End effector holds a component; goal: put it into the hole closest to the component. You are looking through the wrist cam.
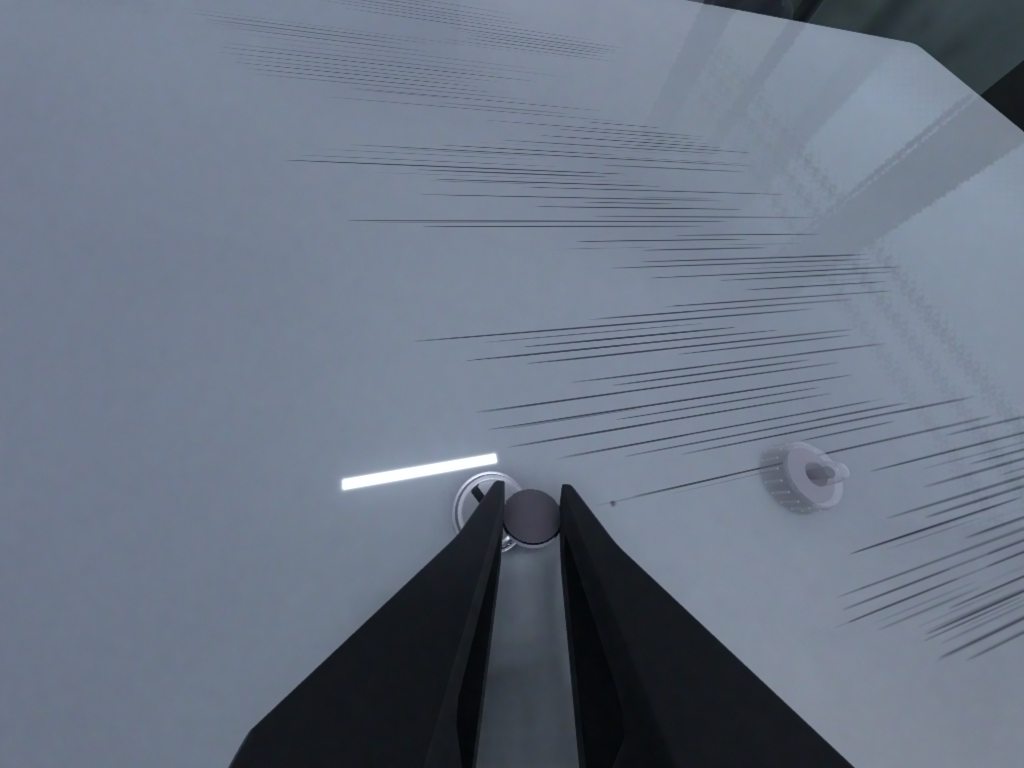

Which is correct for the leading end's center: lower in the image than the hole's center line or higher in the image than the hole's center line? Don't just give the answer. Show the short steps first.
Leading end at (531, 519), hole at (492, 510)
Gap along the axis ≈ 11.8 mm
Pushed straight in, it lands at (524, 519)
Its miss has a component of 8.9 px toward the bottom of the picture
Scale that way ≈ 2.94 px/mm
Offset = 8.9 / 2.94 = 3.0 mm
Answer: Lower
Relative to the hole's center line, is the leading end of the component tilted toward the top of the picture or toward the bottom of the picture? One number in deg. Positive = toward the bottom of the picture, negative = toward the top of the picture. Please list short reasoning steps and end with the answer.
Leading end at (531, 519)
10 mm back along its center line: (532, 502)
If it were straight, that would be at (538, 519)
The difference has a component of 17.5 px toward the top of the picture
At about 3.45 px/mm, that's 17.5 / 3.45 = 5.1 mm
Its tail end leans asin(5.1 / 10) = 31° that way, so its leading end points toward the bottom of the picture
Answer: +31
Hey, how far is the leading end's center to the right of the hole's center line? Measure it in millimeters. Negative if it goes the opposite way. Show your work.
Leading end at (531, 519), hole at (492, 510)
Gap along the axis ≈ 11.8 mm
Pushed straight in, it lands at (524, 519)
Its miss has a component of 31.4 px right
Scale that way ≈ 2.68 px/mm
Offset = 31.4 / 2.68 = 11.7 mm
Answer: +11.7
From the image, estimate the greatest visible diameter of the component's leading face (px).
60 px
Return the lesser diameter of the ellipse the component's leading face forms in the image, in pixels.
55 px
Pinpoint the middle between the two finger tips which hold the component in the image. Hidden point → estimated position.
(532, 496)
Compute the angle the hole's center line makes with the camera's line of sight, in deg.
7°
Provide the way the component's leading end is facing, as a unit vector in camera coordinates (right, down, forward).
[-0.01, 0.81, 0.59]
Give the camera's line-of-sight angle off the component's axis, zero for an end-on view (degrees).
31°
